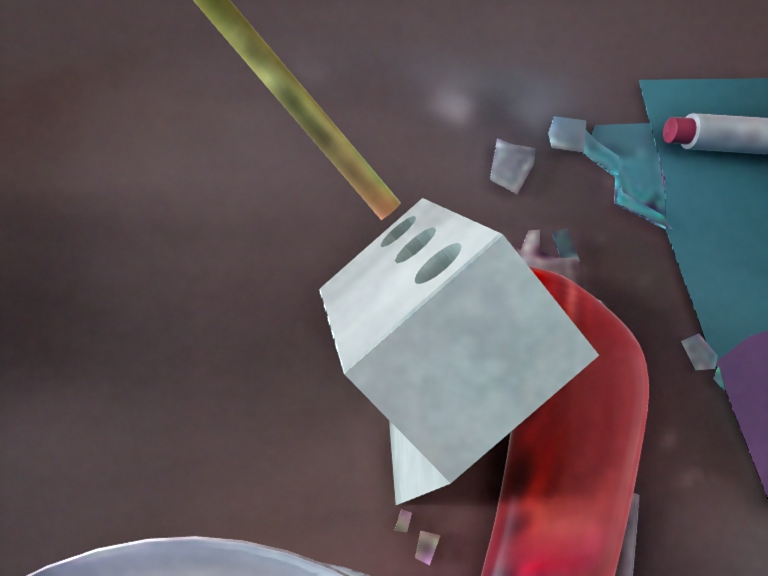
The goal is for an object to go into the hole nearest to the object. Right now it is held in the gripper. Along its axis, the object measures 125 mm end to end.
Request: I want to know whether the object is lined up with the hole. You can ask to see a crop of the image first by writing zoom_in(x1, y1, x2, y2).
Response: zoom_in(280, 80, 490, 290)
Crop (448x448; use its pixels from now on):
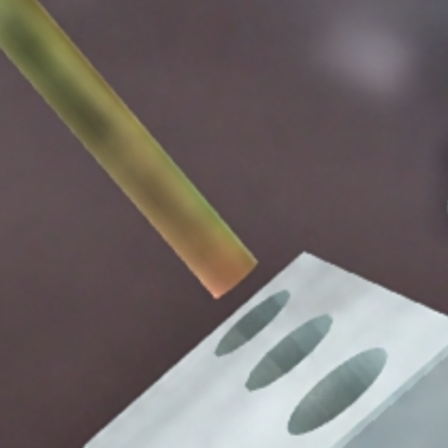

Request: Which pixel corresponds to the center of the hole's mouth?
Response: (288, 352)

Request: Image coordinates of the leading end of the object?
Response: (236, 279)

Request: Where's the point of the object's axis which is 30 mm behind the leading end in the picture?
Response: (46, 53)

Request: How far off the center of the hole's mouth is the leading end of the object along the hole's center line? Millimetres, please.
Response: 8.5 mm

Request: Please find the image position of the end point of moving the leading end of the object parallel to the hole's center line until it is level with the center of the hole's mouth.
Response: (286, 339)

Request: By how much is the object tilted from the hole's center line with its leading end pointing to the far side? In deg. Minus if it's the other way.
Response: -4

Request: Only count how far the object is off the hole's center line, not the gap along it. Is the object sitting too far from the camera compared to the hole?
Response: Yes
